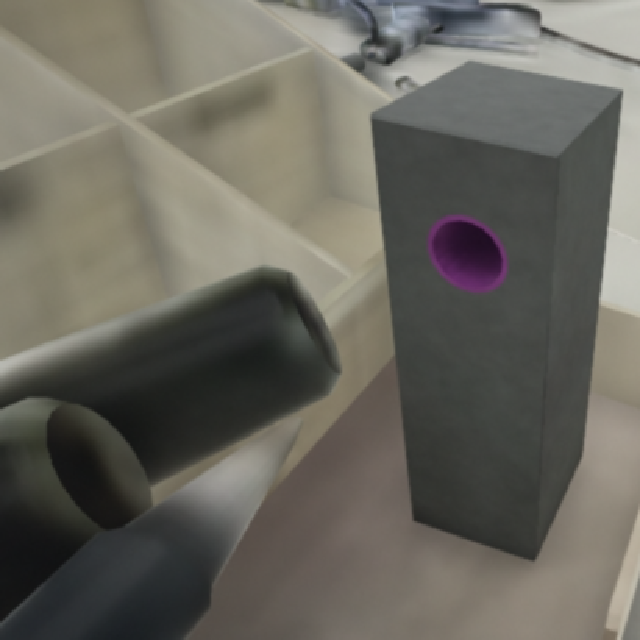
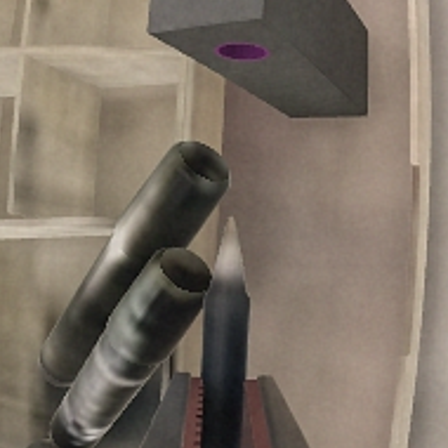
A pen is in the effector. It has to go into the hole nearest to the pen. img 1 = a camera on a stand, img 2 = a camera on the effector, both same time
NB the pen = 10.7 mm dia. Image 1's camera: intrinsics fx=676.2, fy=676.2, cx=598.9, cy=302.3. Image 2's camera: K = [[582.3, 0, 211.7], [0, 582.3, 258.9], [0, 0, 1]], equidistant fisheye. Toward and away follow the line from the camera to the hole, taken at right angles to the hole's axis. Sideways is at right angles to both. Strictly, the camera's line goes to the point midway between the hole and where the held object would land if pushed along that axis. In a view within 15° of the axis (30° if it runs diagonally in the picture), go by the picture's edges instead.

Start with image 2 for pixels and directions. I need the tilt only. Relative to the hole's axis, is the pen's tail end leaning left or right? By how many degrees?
1° right
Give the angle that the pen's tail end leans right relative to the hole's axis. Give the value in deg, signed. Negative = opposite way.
1
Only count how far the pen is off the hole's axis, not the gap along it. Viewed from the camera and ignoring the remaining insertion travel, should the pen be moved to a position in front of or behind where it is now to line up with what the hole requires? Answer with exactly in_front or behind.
behind
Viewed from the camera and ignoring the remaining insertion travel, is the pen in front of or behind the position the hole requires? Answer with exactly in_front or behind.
in_front
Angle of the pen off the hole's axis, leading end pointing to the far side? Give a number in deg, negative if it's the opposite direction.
-1
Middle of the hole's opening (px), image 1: [467, 255]
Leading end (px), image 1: [298, 419]
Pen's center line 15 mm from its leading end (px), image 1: [185, 540]
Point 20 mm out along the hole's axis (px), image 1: [396, 328]
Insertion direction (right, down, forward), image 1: [0.30, -0.53, 0.80]
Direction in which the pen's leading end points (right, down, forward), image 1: [0.30, -0.55, 0.78]
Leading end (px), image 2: [231, 216]
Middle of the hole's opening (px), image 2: [242, 52]
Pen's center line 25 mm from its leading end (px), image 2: [226, 324]
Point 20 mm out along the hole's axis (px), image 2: [237, 131]
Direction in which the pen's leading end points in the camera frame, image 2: [0.05, -1.00, -0.06]
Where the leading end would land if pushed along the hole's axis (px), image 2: [241, 48]
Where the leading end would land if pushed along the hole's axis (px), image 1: [473, 241]
